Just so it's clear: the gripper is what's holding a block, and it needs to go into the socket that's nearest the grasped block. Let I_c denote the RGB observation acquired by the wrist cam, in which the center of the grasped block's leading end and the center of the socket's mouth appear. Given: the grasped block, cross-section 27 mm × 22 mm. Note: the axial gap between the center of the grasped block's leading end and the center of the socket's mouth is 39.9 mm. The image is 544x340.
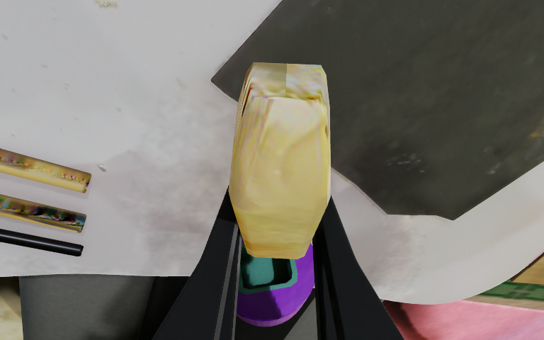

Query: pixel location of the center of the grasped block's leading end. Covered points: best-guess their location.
(276, 234)

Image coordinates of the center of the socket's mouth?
(264, 264)

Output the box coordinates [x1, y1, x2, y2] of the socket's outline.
[236, 239, 294, 290]

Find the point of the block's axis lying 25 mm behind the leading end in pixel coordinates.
(277, 218)

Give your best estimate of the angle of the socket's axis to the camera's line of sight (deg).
12

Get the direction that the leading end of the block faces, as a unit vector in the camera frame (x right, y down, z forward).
[0.00, 0.40, 0.92]

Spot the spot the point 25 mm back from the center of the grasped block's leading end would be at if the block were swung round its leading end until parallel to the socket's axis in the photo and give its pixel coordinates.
(278, 215)

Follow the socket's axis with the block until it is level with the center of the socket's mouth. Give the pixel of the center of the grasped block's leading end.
(275, 254)

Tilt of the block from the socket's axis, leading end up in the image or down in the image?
Up

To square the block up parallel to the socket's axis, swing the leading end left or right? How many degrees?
0°

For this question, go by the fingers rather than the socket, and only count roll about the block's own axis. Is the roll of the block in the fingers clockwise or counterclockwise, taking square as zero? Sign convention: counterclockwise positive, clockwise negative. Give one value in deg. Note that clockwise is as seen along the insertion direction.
-2

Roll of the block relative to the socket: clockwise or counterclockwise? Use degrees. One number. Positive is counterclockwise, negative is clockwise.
-13

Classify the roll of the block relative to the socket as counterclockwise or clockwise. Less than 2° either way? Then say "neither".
Clockwise

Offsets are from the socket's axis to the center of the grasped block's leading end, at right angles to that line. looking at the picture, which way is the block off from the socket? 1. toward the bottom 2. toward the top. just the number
2
